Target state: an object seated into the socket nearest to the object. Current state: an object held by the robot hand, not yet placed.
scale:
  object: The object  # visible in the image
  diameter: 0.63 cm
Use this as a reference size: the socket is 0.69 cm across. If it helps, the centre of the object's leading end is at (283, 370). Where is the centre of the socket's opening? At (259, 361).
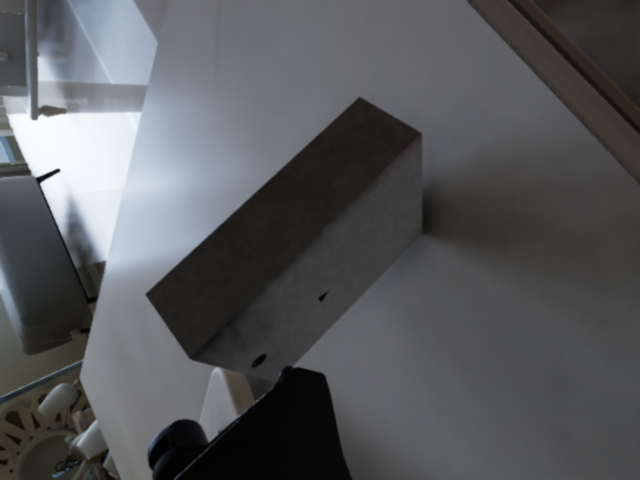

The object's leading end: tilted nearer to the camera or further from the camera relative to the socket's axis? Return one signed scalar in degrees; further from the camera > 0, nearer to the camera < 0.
-8
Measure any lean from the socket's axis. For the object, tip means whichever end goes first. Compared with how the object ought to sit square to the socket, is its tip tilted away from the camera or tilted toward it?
Toward it
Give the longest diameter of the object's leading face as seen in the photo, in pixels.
18 px
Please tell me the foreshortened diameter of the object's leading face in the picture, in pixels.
3 px
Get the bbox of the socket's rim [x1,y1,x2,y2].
[251, 353, 266, 368]
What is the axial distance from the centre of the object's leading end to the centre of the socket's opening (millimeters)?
9.5 mm
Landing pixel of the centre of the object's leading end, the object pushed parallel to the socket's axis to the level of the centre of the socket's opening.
(267, 350)
